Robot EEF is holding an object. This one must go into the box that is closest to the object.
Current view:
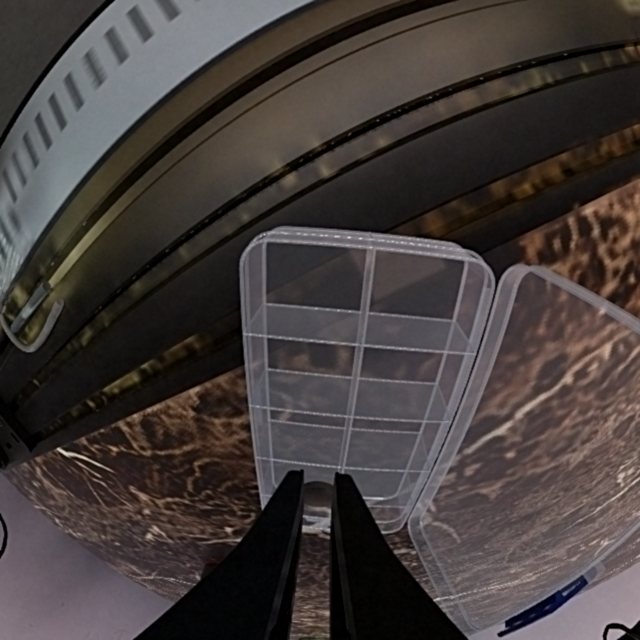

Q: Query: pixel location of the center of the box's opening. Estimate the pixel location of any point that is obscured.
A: (299, 439)

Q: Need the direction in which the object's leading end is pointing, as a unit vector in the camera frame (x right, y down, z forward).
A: [0.07, -0.44, 0.89]

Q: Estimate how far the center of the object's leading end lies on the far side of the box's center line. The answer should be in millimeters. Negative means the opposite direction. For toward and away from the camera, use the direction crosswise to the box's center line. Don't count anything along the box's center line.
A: 10.4

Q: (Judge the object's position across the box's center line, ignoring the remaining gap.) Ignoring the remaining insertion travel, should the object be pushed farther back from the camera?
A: No.

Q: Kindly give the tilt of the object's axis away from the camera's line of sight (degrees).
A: 56.1

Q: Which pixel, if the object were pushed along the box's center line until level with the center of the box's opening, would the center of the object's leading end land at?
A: (321, 463)

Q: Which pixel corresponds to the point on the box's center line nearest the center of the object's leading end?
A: (294, 465)

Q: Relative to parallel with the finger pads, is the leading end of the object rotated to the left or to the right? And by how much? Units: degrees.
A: 1.7° right

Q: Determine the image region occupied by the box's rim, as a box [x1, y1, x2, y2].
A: [251, 406, 350, 467]
